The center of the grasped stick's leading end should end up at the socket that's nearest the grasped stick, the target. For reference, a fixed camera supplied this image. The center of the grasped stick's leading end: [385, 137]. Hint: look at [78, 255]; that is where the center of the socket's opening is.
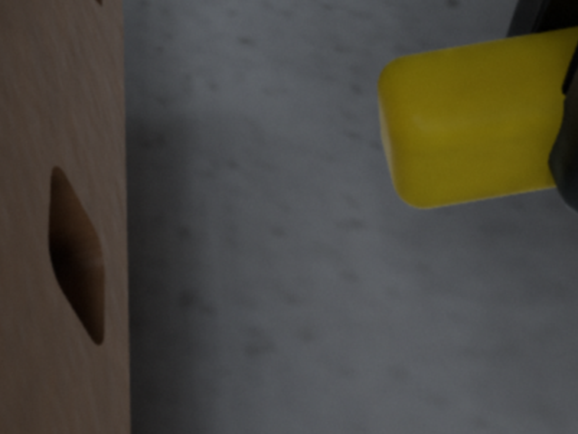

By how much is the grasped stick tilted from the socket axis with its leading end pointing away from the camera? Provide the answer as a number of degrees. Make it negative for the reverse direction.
-5

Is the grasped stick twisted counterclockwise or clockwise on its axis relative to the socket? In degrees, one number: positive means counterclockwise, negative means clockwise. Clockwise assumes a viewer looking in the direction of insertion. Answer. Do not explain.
0

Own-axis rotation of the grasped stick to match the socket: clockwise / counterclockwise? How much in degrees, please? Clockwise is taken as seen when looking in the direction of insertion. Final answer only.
0°

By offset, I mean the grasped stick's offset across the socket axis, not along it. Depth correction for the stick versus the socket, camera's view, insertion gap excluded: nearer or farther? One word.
nearer

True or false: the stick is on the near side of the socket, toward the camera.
False

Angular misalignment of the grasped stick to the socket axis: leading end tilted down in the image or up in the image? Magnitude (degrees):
up, 4°

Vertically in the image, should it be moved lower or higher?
Lower
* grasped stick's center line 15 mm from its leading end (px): [542, 110]
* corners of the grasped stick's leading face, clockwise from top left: [370, 54], [392, 135], [399, 220], [378, 139]
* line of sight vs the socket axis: 74°
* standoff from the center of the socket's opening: 31 mm
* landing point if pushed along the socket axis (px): [78, 214]
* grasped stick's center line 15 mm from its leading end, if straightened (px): [542, 97]
